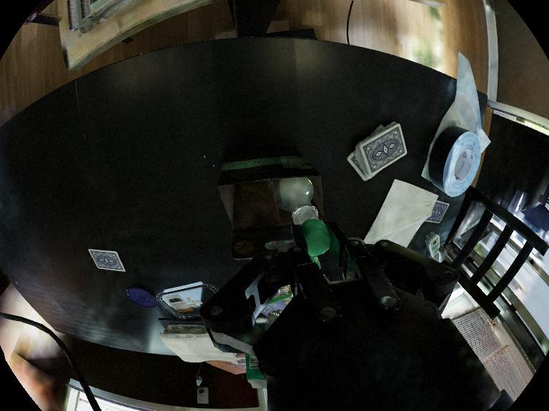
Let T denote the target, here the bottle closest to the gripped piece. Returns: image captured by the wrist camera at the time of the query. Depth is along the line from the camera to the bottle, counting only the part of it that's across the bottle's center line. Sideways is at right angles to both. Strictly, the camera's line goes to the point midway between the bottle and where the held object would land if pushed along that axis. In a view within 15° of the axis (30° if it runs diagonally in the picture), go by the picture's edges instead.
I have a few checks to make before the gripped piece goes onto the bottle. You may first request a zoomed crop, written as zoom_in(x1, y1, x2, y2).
zoom_in(260, 190, 360, 290)
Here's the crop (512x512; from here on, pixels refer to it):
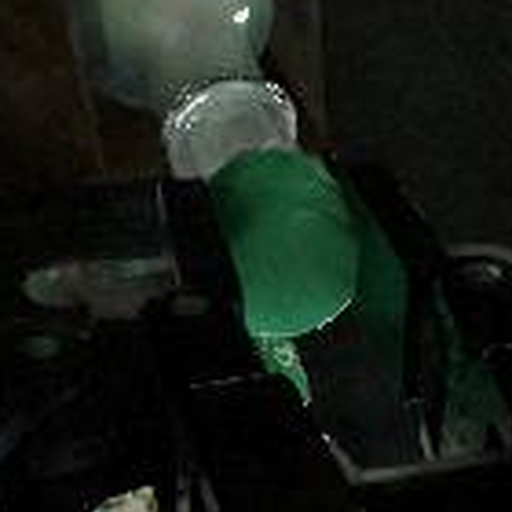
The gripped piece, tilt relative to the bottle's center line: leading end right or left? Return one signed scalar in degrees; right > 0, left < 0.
+4.0
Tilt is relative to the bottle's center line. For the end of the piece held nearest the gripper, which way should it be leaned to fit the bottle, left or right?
right
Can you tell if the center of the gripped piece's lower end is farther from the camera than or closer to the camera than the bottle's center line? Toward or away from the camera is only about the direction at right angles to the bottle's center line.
closer
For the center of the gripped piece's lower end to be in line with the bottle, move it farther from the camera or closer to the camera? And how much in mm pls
farther, 4.1 mm
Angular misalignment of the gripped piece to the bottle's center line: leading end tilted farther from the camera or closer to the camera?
farther
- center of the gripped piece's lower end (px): (267, 214)
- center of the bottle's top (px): (253, 187)
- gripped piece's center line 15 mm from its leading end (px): (283, 265)
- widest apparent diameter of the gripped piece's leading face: 149 px
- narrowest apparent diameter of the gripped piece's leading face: 122 px
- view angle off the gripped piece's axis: 34.7 degrees
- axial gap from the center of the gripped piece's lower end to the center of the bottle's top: 12.6 mm
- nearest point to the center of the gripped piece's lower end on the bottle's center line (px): (273, 230)
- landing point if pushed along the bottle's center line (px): (246, 171)
